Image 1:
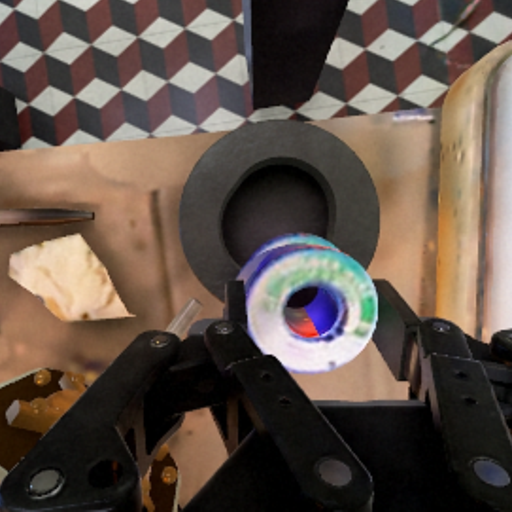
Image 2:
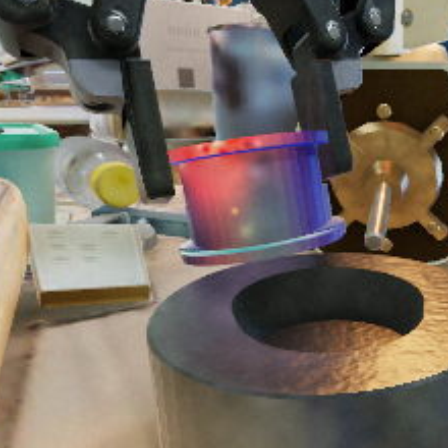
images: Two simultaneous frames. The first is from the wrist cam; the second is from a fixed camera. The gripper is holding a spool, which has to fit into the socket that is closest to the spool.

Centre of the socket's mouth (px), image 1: x=277, y=219
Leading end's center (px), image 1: x=291, y=296
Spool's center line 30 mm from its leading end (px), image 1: x=305, y=321
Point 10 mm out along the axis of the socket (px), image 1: x=279, y=218
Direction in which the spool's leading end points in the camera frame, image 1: [-0.02, -0.19, 0.98]
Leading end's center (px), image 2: x=266, y=246
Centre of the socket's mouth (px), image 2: x=331, y=301
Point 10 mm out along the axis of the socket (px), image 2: x=330, y=268
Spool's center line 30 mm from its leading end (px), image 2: x=249, y=155
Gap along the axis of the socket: 8.4 mm
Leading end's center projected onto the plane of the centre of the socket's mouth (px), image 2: x=268, y=269
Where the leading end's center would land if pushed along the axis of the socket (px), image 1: x=290, y=293
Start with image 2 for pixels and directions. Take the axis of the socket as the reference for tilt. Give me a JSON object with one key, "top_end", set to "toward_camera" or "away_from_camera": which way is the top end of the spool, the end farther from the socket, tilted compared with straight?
{"top_end": "away_from_camera"}
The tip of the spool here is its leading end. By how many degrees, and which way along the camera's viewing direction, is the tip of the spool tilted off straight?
8.3° toward the camera
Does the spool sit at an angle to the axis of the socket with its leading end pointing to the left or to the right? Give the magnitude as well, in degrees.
Right, 8.6°
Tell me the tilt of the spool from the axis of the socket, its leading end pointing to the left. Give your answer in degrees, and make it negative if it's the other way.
-8.6
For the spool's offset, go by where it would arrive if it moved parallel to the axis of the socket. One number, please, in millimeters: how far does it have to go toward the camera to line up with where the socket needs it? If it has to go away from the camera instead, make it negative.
+30.0 mm
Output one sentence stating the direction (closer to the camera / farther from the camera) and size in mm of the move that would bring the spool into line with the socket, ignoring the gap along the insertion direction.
Move it 30.0 mm closer to the camera.
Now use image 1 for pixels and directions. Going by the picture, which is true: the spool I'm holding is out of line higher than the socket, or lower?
lower
